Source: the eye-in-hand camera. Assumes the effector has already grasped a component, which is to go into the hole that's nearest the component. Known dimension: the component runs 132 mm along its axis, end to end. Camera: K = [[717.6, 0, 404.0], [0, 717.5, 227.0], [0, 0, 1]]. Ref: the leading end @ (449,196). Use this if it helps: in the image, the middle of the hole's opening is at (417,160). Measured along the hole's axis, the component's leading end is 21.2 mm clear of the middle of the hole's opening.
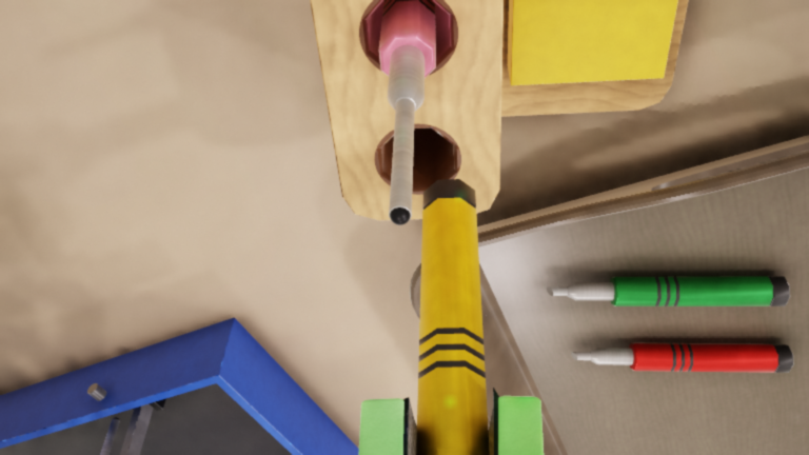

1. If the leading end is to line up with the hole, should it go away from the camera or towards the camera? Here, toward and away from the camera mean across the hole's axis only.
away

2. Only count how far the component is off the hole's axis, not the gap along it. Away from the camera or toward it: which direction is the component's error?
Toward the camera.

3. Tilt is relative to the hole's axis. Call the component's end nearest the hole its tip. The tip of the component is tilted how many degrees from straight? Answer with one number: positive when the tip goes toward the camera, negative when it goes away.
+2°

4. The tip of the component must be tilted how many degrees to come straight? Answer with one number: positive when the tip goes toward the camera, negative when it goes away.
-2°
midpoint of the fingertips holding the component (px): (451,409)
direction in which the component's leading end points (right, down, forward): [0.04, -0.69, 0.73]
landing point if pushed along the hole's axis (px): (447,148)
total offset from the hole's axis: 9 mm
